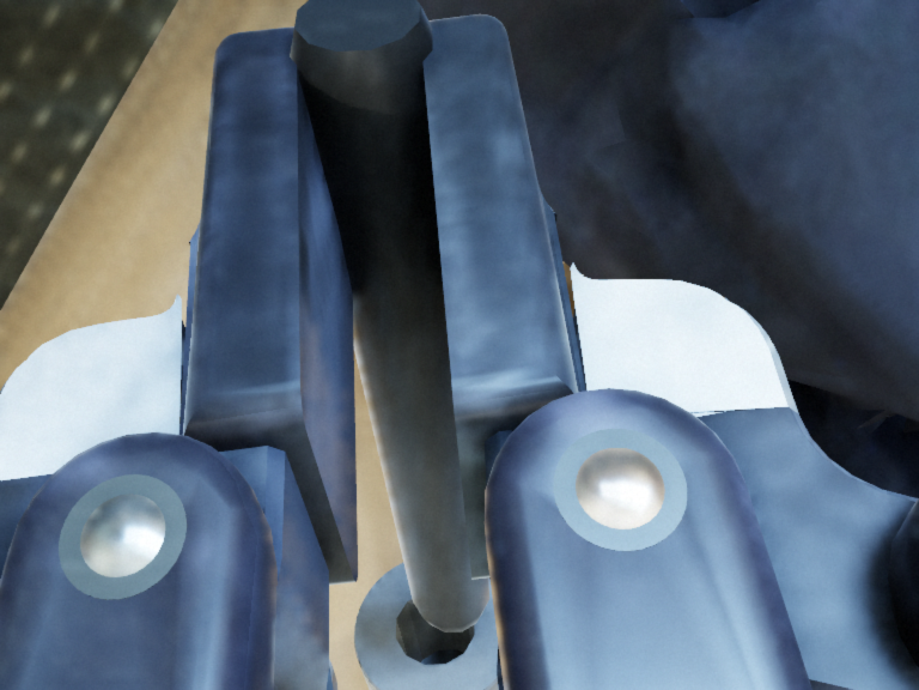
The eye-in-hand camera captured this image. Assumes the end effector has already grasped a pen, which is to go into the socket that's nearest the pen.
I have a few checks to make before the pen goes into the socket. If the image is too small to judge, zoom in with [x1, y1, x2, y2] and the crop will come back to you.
[310, 420, 580, 690]
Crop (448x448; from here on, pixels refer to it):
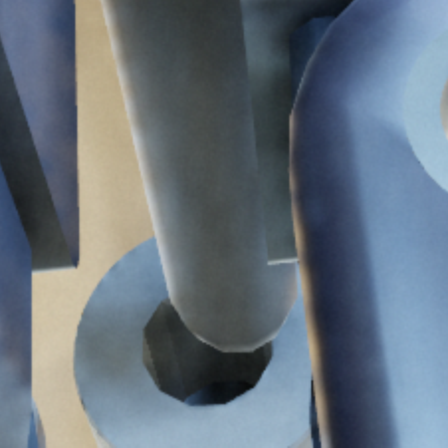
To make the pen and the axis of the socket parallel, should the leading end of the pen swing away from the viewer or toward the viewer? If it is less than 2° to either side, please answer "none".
none
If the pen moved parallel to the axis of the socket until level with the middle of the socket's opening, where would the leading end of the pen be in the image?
(244, 342)
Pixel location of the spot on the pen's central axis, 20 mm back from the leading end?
(219, 189)
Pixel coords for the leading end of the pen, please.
(237, 304)
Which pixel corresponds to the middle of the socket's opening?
(207, 343)
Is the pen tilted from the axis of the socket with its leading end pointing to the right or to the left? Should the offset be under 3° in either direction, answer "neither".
neither
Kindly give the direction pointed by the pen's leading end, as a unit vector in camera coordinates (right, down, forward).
[0.07, 0.64, 0.76]
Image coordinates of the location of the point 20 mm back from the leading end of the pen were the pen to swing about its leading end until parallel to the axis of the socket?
(215, 186)
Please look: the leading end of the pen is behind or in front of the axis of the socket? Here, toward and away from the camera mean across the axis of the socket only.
in front
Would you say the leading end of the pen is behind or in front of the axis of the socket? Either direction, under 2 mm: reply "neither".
neither
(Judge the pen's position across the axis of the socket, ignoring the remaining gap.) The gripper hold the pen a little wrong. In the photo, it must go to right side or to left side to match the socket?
Left side
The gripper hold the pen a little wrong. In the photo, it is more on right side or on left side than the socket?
Right side
